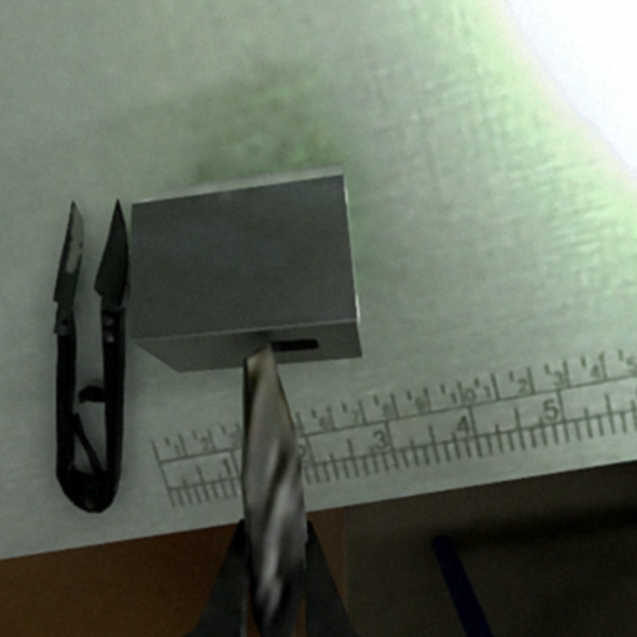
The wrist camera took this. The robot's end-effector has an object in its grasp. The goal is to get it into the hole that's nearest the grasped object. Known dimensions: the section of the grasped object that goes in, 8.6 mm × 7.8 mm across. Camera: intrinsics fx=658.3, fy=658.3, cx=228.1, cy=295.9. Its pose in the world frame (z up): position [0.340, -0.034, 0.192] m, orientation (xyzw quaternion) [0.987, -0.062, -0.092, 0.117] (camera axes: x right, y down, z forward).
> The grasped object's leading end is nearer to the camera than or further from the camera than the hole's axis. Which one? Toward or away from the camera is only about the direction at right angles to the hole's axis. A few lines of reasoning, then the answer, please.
Leading end at (263, 343), hole at (292, 345)
Gap along the axis ≈ 1.1 mm
Pushed straight in, it lands at (262, 338)
Its miss has a component of 9.0 px nearer to the camera
Scale that way ≈ 1.21 px/mm
Offset = 9.0 / 1.21 = 7.4 mm
So: Nearer

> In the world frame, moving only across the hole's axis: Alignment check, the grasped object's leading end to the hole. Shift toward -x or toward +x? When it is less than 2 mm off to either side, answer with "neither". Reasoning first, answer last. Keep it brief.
Move to the right ≈ 6.1 mm, along [0.99, -0.07, -0.11]
Move further from the camera ≈ 7.5 mm, along [-0.13, -0.52, -0.84]
x: 6.1 × 0.99 + 7.5 × -0.13 = 5.1 mm
So: +x

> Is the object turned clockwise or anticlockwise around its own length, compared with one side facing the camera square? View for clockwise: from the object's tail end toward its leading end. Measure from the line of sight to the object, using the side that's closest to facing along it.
Clockwise

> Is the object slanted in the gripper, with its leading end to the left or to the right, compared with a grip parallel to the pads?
Left

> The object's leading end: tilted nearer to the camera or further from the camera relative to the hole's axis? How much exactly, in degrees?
14° nearer

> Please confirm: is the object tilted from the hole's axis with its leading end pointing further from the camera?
No

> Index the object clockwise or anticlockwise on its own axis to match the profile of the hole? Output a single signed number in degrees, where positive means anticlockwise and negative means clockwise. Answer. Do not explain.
17

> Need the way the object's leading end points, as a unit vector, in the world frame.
[0.05, 0.95, -0.31]

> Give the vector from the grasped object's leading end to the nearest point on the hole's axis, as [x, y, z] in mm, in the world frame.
[5.0, -4.3, -7.0]

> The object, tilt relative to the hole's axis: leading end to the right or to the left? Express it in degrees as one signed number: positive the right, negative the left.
1

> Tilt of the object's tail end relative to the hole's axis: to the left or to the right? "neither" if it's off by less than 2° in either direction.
neither

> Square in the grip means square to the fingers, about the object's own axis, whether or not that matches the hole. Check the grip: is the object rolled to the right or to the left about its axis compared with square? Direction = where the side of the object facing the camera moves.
Right

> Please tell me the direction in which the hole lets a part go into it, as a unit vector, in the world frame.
[0.00, 0.85, -0.53]

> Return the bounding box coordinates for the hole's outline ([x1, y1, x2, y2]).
[265, 339, 319, 352]

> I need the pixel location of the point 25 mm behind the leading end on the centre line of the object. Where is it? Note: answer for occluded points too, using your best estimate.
(268, 470)

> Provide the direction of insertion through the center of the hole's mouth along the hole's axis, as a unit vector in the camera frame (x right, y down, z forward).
[-0.03, -0.95, 0.32]

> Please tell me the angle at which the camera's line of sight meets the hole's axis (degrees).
76

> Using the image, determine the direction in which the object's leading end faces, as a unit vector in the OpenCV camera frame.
[-0.04, -1.00, 0.08]

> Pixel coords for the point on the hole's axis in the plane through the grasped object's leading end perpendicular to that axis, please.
(293, 350)
